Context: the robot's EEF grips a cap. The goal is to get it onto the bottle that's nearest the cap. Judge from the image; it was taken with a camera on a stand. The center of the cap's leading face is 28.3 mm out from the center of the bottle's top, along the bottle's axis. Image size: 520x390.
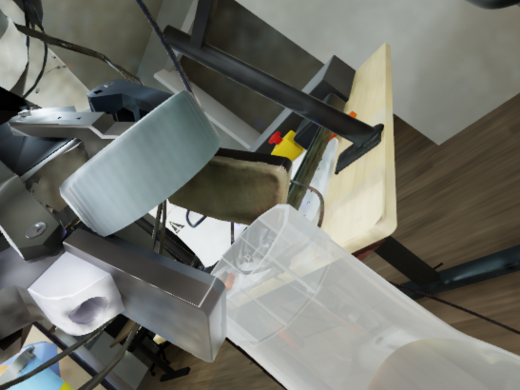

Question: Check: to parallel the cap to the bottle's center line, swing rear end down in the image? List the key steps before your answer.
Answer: Leading end at x=156, y=186
10 mm back along its center line: x=132, y=156
If it were straight, that would be at x=127, y=163
The difference has a component of 9.0 px up in the image
At about 3.81 px/mm, that's 9.0 / 3.81 = 2.4 mm
Its rear end leans asin(2.4 / 10) = 14° that way, so its leading end points down in the image
Final answer: Yes

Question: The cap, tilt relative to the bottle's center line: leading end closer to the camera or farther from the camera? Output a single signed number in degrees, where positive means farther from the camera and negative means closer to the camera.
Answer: 17

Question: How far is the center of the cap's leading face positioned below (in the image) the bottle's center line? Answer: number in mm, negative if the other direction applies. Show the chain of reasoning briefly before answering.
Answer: Leading end at x=156, y=186, bottle at x=239, y=256
Gap along the axis ≈ 28.3 mm
Pushed straight on, it lands at x=240, y=254
Its miss has a component of 2.6 px up in the image
Scale that way ≈ 3.88 px/mm
Offset = 2.6 / 3.88 = 0.7 mm
Final answer: -0.7

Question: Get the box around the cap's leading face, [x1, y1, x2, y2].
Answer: [95, 139, 222, 237]

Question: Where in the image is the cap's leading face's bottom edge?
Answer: x=95, y=234

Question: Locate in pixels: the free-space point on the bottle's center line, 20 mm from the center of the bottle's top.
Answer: x=178, y=208

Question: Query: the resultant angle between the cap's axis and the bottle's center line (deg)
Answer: 22°
